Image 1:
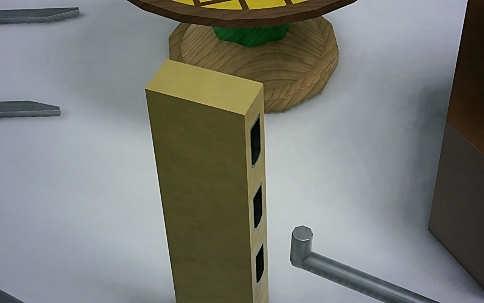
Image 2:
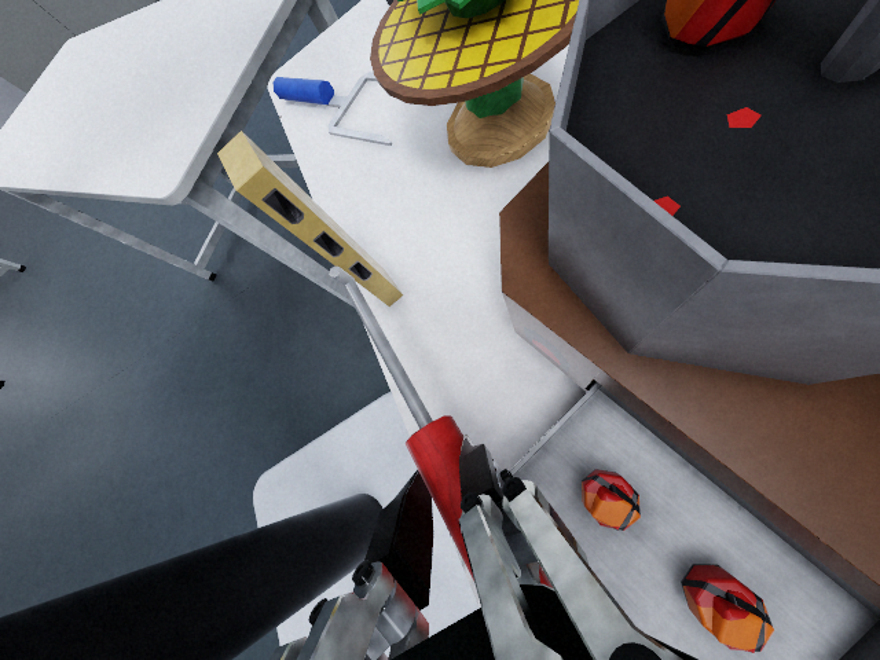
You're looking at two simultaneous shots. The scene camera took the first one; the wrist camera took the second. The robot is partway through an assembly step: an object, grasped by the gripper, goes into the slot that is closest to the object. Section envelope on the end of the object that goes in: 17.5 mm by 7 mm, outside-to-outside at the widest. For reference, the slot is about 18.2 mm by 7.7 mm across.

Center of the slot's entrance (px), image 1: (257, 208)
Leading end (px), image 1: (292, 244)
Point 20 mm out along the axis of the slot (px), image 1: (309, 223)
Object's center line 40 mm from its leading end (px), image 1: (395, 286)
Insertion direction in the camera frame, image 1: [-0.92, -0.25, 0.30]
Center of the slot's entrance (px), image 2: (329, 245)
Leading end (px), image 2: (341, 273)
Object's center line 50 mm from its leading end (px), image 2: (376, 338)
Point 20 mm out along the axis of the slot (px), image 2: (343, 266)
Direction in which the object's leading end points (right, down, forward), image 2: [-0.51, -0.77, 0.39]
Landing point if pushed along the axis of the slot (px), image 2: (330, 258)
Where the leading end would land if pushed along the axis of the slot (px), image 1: (252, 232)
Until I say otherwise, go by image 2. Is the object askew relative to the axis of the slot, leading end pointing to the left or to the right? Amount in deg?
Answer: Right, 3 degrees
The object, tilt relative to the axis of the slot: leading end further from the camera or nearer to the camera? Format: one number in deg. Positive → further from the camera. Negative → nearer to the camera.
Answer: -4
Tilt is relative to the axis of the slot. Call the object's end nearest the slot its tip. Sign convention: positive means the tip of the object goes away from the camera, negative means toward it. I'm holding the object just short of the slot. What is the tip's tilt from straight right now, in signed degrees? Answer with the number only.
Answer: -4
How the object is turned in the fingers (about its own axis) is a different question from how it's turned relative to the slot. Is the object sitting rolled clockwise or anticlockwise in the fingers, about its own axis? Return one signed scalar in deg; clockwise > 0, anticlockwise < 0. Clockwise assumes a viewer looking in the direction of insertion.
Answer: 0
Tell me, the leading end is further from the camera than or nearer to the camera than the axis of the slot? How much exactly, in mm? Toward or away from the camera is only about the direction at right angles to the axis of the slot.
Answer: Further, 8.7 mm
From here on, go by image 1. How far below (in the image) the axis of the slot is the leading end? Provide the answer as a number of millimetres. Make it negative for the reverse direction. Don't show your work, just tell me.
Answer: 9.1
